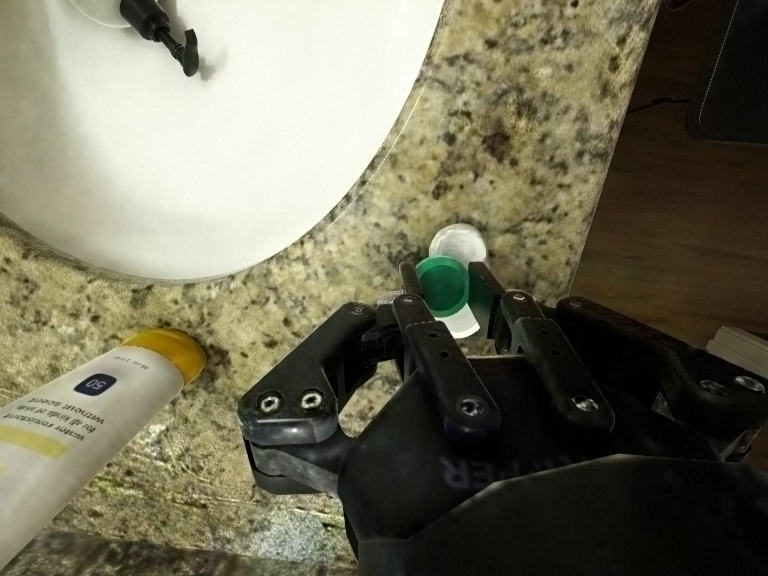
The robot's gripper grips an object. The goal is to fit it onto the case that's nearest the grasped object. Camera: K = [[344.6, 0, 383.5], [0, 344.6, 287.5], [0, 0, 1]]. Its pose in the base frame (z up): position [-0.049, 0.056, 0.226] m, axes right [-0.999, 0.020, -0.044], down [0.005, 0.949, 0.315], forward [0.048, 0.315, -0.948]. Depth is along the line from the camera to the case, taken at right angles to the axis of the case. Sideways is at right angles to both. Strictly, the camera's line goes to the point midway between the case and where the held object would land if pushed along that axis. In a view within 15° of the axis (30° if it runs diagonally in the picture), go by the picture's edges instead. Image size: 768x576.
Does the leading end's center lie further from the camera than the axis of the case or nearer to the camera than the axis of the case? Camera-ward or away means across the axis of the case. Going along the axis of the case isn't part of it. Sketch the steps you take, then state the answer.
Leading end at [437, 284], case at [460, 254]
Gap along the axis ≈ 9.3 mm
Pushed straight on, it lands at [435, 279]
Its miss has a component of 10.8 px further from the camera
Scale that way ≈ 1.78 px/mm
Offset = 10.8 / 1.78 = 6.1 mm
Answer: Further
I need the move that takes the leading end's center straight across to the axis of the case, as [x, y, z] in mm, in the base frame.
[-12.6, -13.5, 0.0]
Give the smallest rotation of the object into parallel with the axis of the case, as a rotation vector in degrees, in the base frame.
[-6, 5, 0]
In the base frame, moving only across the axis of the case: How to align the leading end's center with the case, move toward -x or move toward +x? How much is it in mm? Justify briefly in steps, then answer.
Move to the right ≈ 17.5 mm, along [-0.88, -0.47, 0.00]
Move further from the camera ≈ -6.1 mm, along [-0.47, 0.88, 0.00]
x: 17.5 × -0.88 + -6.1 × -0.47 = -12.5 mm
Answer: 12.5 mm -x
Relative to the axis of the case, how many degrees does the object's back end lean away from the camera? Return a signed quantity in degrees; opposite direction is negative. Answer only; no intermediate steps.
-3
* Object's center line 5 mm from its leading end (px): [439, 286]
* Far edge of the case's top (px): [471, 276]
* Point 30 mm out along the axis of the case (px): [471, 269]
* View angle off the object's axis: 16 deg
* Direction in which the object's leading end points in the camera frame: [-0.04, -0.21, 0.98]
